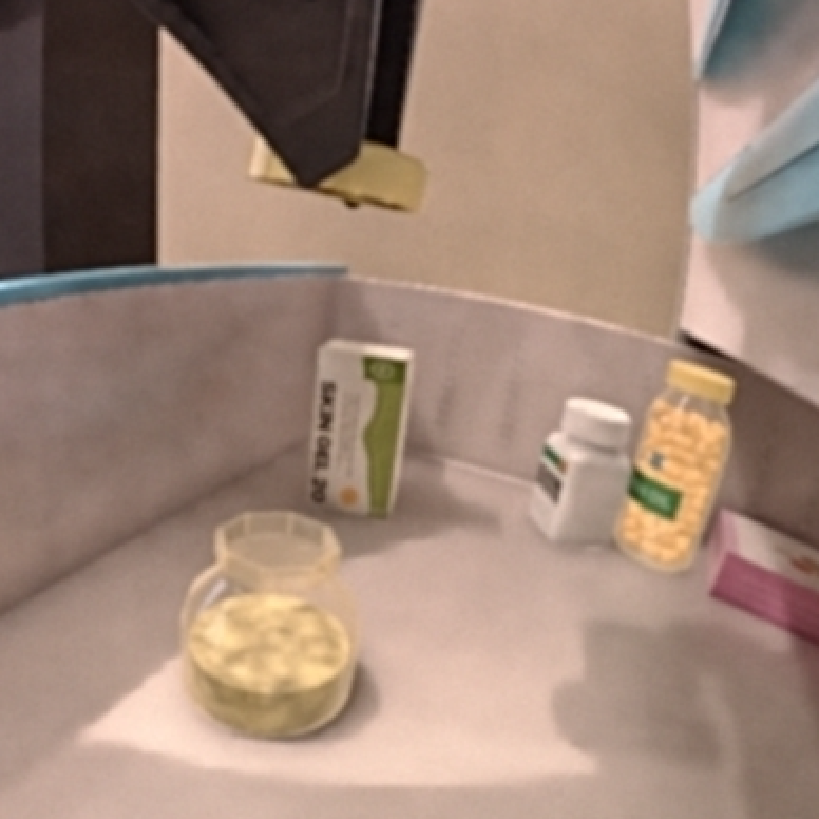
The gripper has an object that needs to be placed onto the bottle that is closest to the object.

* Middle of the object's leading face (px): (334, 193)
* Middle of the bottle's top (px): (277, 538)
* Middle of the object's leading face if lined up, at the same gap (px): (297, 190)
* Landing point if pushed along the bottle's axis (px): (308, 540)

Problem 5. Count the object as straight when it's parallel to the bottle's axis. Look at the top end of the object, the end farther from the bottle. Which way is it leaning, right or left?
Right

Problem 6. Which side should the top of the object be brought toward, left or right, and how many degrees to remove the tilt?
Left, 8°

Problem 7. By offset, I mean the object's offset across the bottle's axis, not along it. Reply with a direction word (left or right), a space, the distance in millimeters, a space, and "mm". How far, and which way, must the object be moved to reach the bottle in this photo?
left 7.6 mm

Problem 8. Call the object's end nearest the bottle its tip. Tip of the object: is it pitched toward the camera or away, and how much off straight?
Away, 2°

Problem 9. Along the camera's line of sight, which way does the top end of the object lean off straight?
Toward the camera
